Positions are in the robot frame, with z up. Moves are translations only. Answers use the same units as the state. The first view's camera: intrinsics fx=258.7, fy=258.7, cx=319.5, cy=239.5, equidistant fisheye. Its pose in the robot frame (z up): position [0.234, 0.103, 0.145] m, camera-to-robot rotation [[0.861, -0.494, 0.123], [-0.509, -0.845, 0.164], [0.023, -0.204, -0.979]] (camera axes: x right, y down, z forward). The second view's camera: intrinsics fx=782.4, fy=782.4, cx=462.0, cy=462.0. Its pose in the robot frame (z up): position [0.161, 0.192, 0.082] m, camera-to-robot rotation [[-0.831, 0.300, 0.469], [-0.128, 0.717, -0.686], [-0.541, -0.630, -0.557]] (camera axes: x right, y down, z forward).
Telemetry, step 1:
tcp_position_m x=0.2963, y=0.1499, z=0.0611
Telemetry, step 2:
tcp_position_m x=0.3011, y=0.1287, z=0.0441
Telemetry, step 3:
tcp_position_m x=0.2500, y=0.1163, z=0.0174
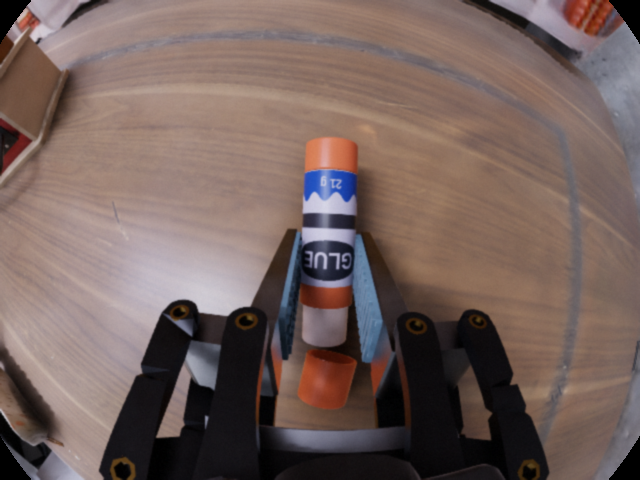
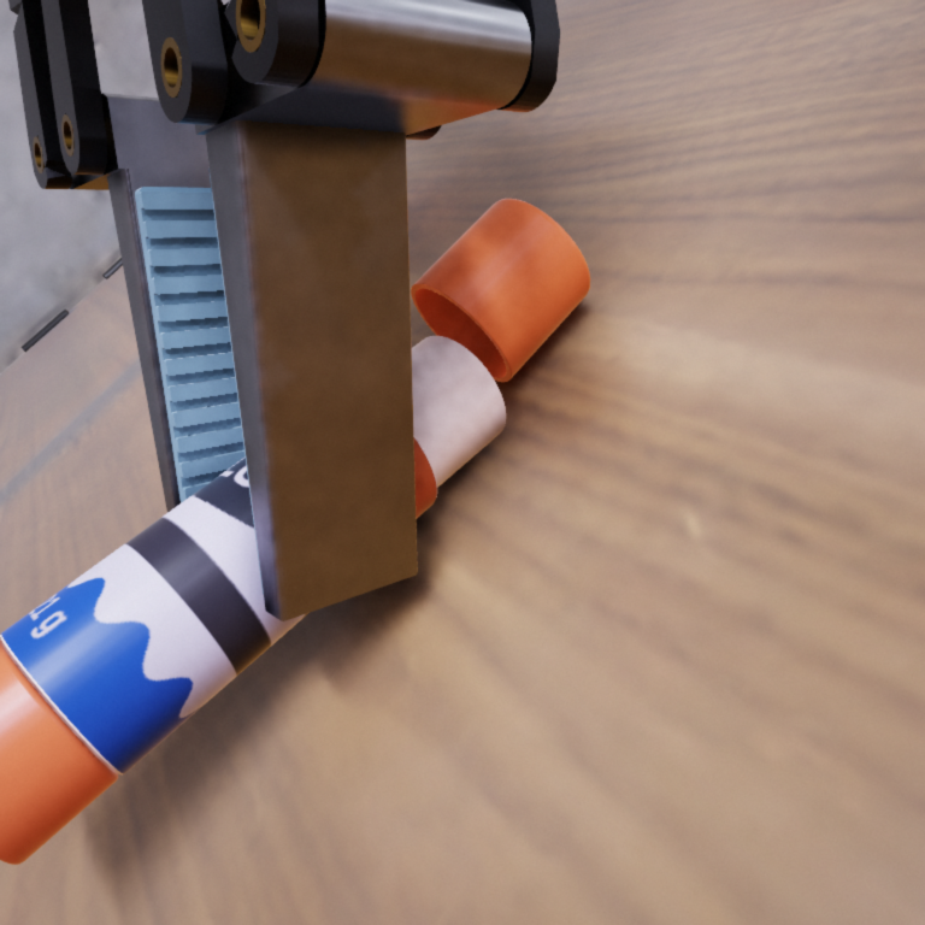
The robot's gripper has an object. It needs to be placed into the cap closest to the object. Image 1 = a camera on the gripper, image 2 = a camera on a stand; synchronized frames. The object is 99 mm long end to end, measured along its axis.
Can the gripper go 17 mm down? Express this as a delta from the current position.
x=0.0000, y=0.0000, z=-0.0170
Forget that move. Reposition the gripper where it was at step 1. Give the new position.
x=0.2963, y=0.1499, z=0.0611
